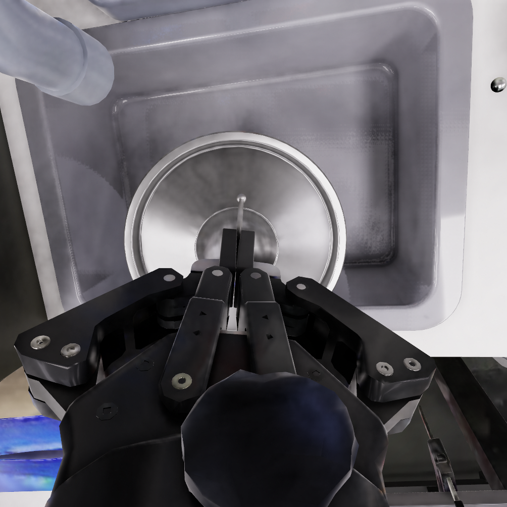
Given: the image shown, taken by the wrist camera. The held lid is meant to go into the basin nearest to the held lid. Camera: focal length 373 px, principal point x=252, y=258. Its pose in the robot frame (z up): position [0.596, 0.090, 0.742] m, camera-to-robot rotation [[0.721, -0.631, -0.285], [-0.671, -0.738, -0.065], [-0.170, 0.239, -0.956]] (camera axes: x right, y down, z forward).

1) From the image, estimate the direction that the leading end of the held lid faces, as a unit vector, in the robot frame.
[-0.12, 0.18, -0.98]
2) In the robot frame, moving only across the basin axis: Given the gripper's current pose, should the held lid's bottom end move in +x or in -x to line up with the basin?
+x
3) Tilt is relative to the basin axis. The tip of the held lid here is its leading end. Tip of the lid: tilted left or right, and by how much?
Left by 12°
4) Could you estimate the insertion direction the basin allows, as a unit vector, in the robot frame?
[0.00, 0.00, -1.00]
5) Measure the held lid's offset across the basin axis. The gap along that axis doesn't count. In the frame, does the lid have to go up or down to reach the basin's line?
It has to go up in the frame.
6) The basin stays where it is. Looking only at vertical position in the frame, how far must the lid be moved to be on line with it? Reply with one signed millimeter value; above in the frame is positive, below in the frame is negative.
+32 mm
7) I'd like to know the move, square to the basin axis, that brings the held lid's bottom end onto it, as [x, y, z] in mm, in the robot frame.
[16.8, 28.4, 0.0]
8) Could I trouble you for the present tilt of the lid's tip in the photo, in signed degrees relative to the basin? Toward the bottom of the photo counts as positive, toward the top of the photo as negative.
-3°
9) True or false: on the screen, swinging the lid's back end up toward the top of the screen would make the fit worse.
False
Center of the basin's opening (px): x=230, y=184
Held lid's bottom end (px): x=236, y=244
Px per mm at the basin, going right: 1.7
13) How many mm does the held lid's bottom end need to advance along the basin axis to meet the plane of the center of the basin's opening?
Hard to tell from nearly end-on: about 11 to 34 mm. A side view would settle it.
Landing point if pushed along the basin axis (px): x=242, y=238
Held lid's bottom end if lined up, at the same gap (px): x=223, y=185
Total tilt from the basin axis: 13°
